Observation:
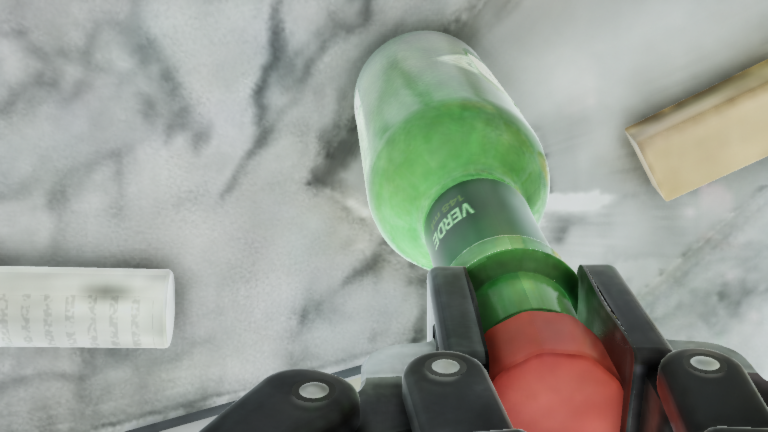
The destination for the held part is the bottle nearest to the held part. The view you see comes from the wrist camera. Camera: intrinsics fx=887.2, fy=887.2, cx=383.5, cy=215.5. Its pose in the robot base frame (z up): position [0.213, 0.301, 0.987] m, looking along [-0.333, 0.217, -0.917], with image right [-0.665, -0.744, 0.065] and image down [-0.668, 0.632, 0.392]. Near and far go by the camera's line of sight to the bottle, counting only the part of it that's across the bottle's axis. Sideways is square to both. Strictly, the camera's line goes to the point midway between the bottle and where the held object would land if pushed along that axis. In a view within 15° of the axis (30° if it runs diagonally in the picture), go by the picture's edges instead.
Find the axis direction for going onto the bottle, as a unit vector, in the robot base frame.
[0.00, 0.00, -1.00]
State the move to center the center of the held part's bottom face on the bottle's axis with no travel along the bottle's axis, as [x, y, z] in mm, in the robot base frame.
[0.2, -0.2, 0.0]
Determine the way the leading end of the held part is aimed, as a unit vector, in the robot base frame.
[-0.08, 0.02, -1.00]
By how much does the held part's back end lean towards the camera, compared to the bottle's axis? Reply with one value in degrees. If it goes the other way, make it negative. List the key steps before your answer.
If it were straight, the held part would be seen about 36° from end-on
It's seen about 31° from end-on
Its back end leans 36 - 31 = 5° nearer to the camera, so its leading end points further from the camera
Answer: 5
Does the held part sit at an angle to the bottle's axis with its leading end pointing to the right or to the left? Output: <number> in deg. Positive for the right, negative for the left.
1
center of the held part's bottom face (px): [536, 372]
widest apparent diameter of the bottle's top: 118 px
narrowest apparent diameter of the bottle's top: 97 px
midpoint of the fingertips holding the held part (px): [517, 310]
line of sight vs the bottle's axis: 35 deg
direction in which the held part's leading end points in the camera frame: [-0.03, -0.33, 0.94]
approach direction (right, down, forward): [-0.07, -0.39, 0.92]
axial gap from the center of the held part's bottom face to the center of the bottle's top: 3.4 mm
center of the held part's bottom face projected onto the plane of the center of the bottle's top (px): [532, 361]
